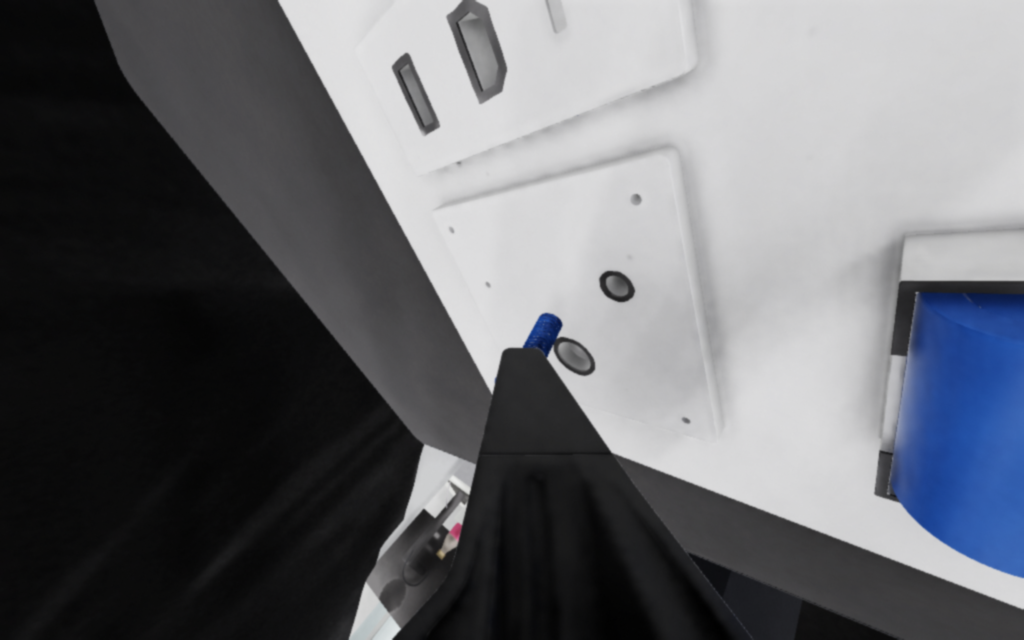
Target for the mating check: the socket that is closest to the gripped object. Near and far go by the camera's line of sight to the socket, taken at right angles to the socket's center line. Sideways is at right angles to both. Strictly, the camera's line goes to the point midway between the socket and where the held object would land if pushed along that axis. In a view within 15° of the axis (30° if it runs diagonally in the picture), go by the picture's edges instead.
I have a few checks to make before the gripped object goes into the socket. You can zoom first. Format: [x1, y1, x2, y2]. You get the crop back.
[500, 230, 670, 400]
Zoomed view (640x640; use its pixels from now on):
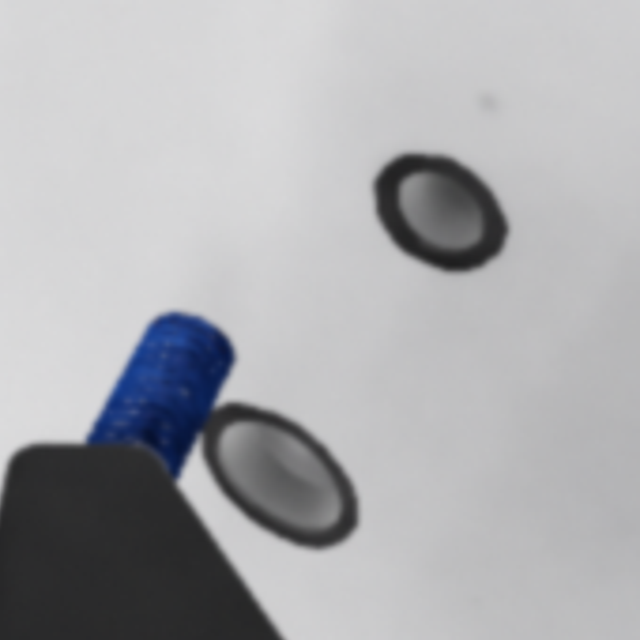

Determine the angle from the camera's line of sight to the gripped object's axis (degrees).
52.3

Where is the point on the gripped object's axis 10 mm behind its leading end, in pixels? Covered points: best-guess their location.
x=146, y=425

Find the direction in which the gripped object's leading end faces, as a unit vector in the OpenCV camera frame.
[0.44, -0.70, 0.57]

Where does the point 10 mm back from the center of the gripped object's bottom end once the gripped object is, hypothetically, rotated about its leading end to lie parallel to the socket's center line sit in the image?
x=124, y=411

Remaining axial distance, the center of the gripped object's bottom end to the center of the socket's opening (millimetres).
23.8 mm

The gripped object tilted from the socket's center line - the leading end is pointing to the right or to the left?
left

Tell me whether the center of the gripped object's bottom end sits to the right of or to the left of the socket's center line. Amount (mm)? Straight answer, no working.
8.2 mm left

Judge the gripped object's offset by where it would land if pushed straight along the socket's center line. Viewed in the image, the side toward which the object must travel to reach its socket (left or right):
Right

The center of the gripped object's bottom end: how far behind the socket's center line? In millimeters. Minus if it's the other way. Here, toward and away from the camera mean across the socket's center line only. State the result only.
7.9

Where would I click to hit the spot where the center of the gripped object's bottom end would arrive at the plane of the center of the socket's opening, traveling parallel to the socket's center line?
x=330, y=200

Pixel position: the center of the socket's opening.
x=437, y=214

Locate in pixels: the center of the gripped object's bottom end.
x=191, y=342

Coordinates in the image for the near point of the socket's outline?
x=464, y=187

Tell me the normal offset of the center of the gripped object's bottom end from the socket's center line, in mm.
11.3
